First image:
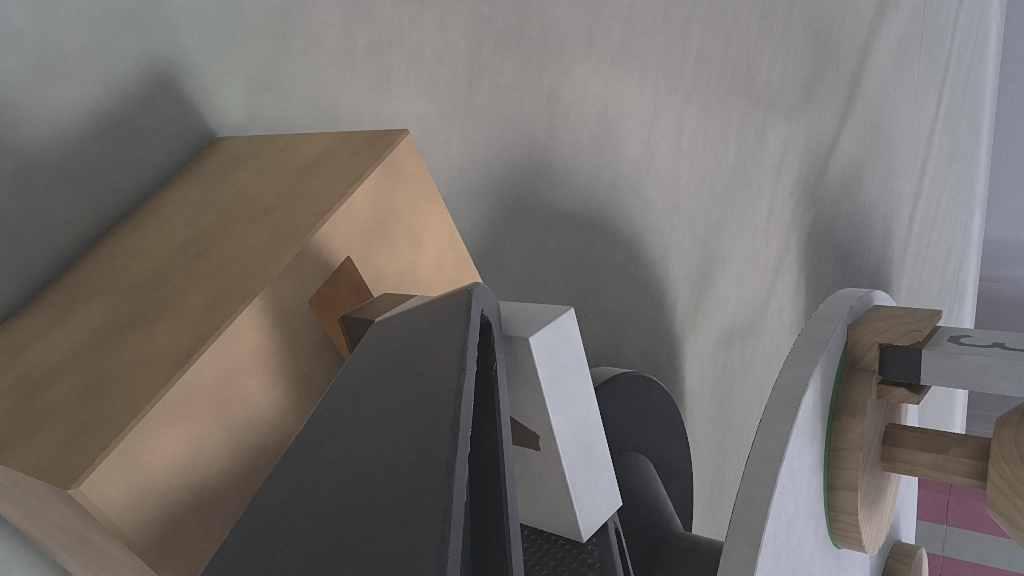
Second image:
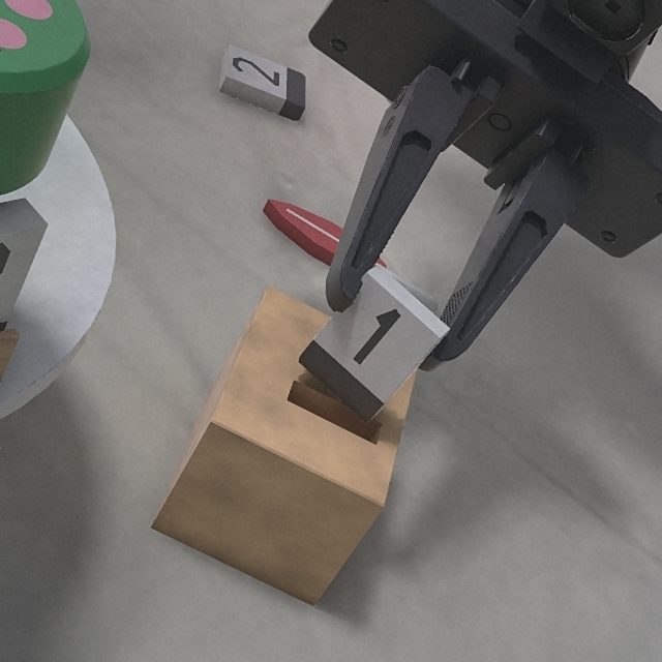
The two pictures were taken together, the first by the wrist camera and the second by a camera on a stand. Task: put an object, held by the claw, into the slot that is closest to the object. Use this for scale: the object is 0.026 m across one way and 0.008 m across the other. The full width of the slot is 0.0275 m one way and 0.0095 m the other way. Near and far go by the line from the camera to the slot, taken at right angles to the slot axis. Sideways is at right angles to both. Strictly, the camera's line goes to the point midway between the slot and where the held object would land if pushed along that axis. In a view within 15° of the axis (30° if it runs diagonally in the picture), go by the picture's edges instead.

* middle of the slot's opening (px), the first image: [373, 349]
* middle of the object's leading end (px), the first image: [383, 388]
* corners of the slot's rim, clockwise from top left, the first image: [348, 254], [428, 388], [395, 436], [307, 301]
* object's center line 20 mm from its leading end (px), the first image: [484, 408]
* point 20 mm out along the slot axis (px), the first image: [485, 366]
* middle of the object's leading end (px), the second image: [336, 388]
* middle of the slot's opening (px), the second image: [335, 412]
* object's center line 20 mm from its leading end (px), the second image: [377, 339]
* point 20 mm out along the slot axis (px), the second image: [366, 362]
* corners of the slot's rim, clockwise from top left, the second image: [293, 379], [382, 423], [376, 445], [286, 400]
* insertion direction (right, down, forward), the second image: [-0.42, 0.70, 0.58]
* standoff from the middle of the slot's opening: 3.9 mm
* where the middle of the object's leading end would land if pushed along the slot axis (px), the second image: [330, 398]
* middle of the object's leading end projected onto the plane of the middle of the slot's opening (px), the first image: [363, 384]
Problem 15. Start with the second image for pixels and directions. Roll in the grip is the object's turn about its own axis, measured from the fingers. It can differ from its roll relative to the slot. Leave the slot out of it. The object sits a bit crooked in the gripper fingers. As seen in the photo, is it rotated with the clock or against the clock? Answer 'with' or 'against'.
with
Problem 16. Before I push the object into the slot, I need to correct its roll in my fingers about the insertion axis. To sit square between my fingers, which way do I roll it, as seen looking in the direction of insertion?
Counterclockwise
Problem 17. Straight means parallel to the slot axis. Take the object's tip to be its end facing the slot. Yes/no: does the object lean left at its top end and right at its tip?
no
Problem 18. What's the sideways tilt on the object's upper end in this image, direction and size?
Right, 6°
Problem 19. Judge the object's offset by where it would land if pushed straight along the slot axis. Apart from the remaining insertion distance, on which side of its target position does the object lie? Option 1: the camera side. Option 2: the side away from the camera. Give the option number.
2
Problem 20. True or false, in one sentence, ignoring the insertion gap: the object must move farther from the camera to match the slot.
False, it must not move farther from the camera.
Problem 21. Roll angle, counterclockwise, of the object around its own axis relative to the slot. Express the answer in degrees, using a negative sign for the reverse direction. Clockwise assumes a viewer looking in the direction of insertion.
-18
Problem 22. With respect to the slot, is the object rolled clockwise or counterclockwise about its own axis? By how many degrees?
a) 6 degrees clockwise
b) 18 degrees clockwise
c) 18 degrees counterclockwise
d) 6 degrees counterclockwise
b
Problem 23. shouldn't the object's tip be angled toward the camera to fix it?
no
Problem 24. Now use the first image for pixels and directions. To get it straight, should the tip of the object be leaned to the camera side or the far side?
Lean it 9° to the camera side.
